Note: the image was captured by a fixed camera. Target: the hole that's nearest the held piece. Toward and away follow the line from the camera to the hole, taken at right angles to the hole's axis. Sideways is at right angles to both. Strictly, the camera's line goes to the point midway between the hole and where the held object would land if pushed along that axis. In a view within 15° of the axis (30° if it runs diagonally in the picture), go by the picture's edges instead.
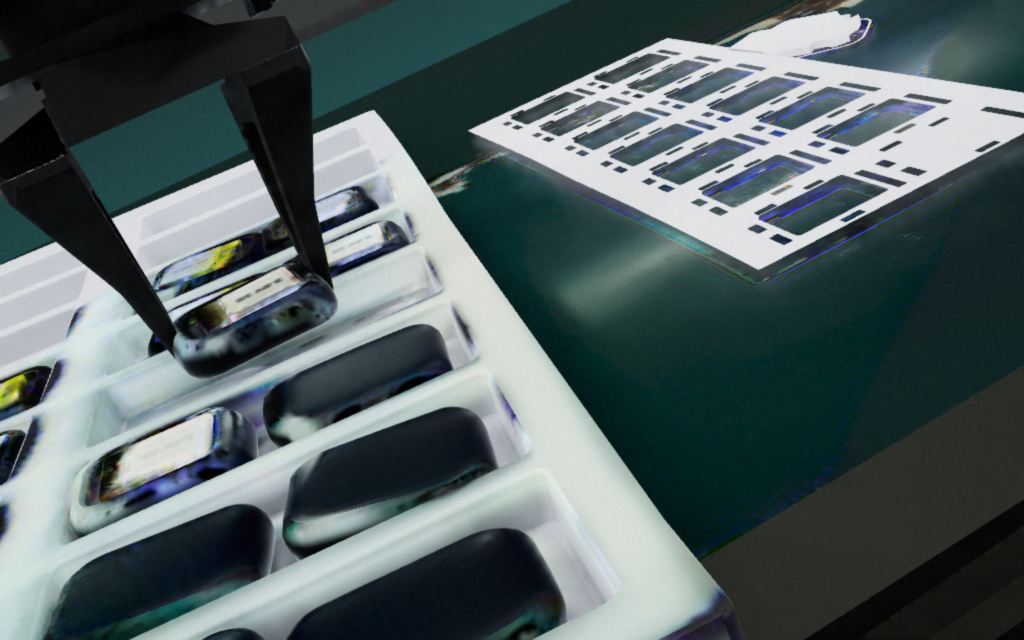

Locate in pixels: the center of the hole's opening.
[263, 341]
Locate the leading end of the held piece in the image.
[259, 336]
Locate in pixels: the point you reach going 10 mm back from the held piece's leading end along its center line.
[246, 308]
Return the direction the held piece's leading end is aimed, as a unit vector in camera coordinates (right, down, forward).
[0.34, 0.86, 0.38]
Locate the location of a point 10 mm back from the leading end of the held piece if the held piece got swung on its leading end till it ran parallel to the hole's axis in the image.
[246, 308]
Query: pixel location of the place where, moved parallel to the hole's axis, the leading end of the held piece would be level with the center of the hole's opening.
[264, 345]
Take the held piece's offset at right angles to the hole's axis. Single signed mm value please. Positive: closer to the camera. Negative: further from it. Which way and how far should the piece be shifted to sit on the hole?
-3.7
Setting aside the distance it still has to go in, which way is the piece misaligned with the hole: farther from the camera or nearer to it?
Nearer
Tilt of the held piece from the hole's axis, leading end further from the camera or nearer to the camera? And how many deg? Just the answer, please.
1° nearer
